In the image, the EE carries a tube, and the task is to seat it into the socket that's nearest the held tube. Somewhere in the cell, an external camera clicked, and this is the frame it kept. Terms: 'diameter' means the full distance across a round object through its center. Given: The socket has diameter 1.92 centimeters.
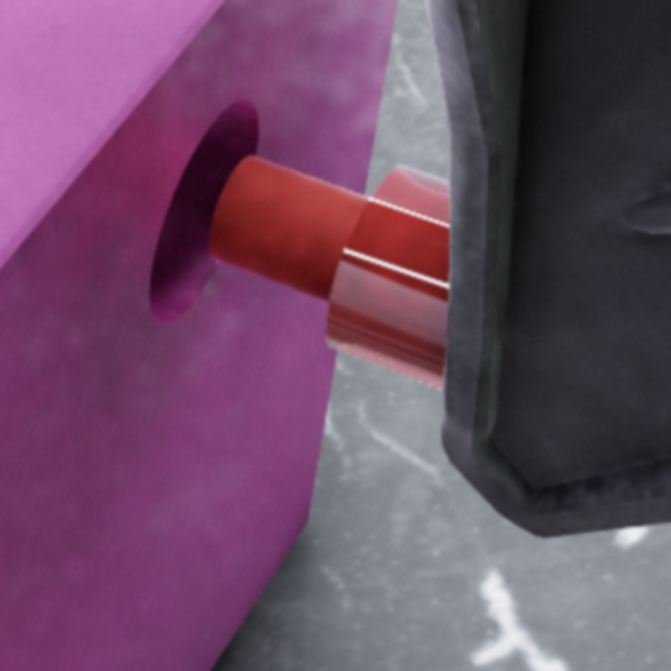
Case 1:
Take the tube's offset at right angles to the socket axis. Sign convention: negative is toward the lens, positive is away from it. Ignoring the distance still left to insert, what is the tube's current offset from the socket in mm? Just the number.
4

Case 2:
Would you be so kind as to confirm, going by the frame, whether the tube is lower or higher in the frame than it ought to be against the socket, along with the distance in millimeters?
Higher, 1 mm

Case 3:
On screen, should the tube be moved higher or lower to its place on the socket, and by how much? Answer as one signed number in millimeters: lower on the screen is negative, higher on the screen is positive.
-1 mm

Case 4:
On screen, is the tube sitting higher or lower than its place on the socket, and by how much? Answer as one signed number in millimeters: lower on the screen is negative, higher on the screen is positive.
+1 mm
